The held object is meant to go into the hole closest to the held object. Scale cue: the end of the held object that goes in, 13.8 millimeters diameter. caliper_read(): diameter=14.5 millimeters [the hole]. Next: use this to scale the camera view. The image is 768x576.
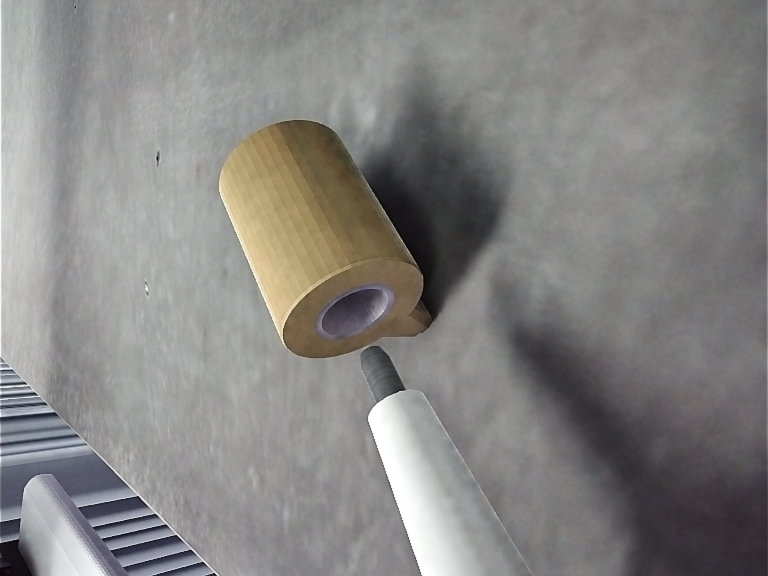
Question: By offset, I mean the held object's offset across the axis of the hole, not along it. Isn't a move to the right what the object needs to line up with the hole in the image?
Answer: Yes
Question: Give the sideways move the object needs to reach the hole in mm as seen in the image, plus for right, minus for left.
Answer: +1 mm
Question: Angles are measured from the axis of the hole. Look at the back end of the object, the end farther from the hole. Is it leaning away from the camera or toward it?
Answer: Toward it
